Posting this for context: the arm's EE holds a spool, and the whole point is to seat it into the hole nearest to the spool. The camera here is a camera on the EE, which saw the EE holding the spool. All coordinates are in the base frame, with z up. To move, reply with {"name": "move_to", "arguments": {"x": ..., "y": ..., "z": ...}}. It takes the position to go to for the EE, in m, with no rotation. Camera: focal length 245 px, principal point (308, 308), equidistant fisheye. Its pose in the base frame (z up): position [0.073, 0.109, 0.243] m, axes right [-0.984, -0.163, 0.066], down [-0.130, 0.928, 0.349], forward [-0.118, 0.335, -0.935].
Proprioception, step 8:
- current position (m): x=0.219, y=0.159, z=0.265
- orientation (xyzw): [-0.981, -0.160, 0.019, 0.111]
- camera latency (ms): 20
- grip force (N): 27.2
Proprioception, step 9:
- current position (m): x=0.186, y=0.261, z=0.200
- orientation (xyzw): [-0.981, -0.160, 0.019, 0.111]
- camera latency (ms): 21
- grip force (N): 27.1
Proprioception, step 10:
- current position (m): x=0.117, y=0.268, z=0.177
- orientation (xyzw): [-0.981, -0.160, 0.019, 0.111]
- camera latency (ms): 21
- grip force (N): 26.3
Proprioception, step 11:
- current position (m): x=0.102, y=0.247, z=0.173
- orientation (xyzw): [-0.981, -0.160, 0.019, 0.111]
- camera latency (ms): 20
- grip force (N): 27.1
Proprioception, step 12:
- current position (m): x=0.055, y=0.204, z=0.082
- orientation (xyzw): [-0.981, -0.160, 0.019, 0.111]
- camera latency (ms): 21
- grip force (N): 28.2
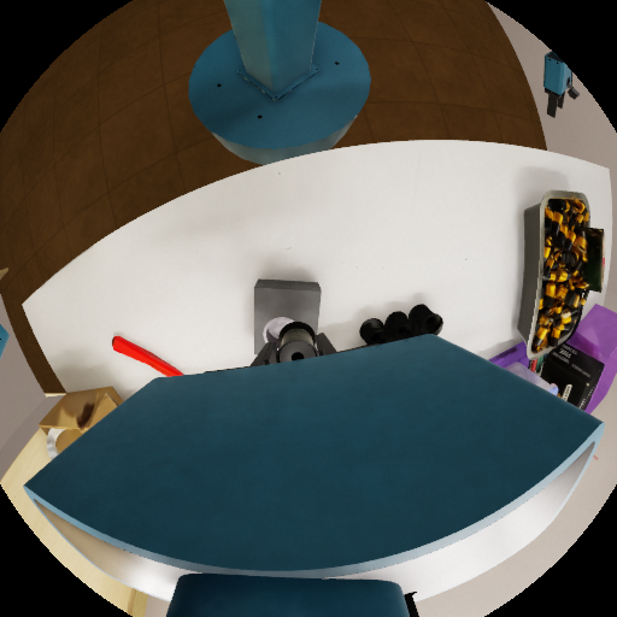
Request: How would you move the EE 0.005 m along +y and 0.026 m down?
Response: {"name": "move_to", "arguments": {"x": 0.055, "y": 0.209, "z": 0.056}}
